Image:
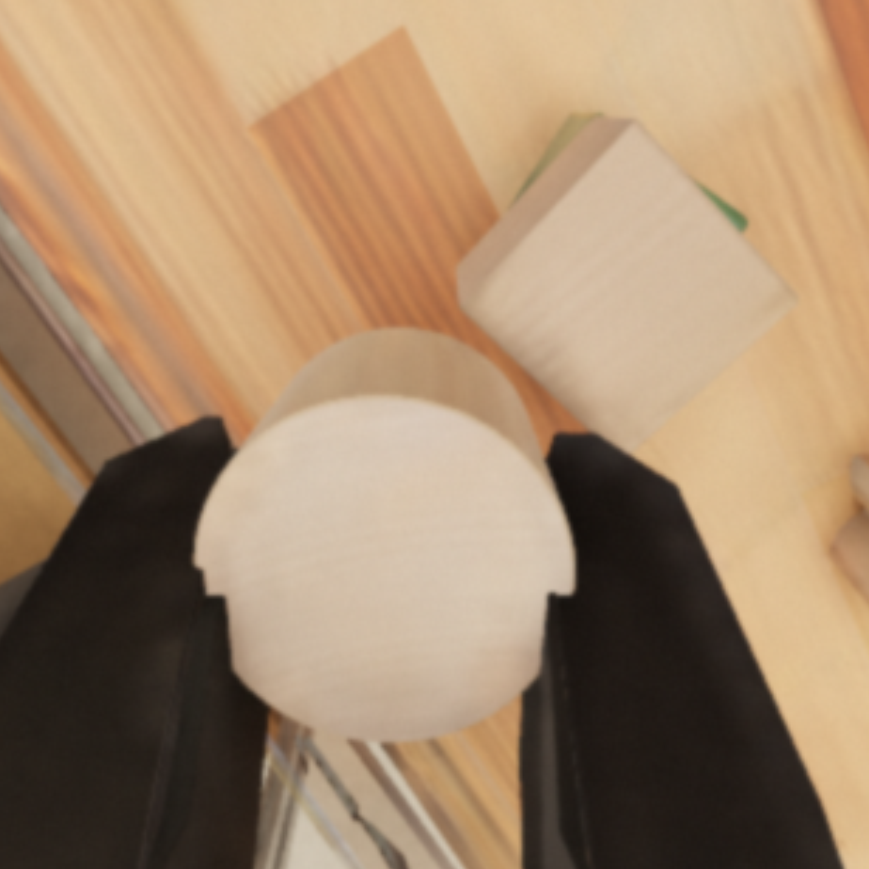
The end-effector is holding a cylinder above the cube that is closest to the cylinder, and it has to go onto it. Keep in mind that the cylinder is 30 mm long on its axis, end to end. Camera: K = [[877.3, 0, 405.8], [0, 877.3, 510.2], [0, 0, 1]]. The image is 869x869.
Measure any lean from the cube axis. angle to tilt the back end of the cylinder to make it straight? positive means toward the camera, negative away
-4°
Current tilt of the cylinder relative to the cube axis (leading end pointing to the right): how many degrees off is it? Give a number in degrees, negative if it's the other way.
-2
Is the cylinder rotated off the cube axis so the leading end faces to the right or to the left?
left
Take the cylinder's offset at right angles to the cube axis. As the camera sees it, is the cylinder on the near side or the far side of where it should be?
the far side
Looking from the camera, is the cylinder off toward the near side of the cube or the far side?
Far side
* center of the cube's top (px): (629,304)
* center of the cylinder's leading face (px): (400,461)
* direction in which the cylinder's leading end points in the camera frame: [0.04, -0.35, 0.94]
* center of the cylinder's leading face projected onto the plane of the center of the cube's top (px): (408,396)
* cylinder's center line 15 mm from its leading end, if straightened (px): (392,523)
